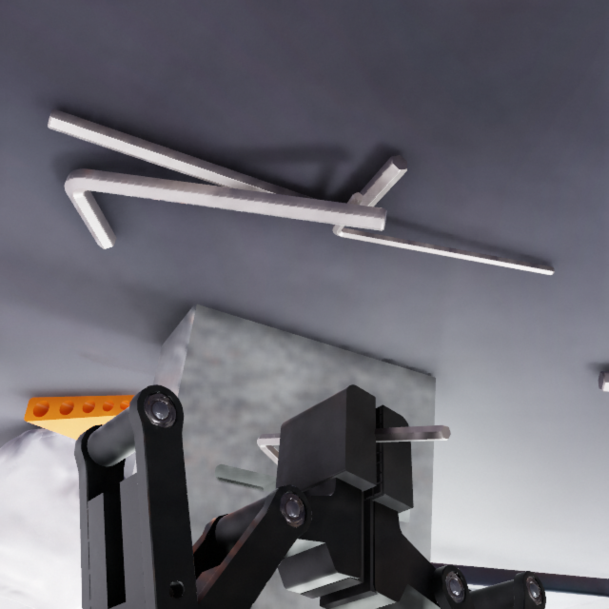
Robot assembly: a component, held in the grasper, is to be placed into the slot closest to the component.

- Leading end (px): [278, 461]
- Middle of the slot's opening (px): [249, 478]
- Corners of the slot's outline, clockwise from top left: [216, 462], [283, 478], [281, 494], [213, 479]
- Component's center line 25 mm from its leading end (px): [351, 461]
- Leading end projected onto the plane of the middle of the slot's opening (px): [238, 481]
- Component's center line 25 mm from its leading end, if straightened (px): [329, 435]
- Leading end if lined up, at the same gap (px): [290, 458]
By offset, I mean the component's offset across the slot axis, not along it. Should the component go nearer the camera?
No
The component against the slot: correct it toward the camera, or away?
away
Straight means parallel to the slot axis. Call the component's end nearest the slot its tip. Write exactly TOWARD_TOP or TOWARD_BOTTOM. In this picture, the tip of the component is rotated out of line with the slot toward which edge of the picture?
TOWARD_TOP
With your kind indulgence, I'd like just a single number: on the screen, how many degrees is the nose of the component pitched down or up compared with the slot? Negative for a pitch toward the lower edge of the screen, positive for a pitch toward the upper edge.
+15°
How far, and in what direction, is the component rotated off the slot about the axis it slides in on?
23 degrees clockwise
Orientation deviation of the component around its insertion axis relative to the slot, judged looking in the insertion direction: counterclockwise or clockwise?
clockwise
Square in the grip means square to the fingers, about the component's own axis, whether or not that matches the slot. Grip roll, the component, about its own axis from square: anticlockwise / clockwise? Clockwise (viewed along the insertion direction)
Clockwise
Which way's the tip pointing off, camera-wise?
Toward the camera.
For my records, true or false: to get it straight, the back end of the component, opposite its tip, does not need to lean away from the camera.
True
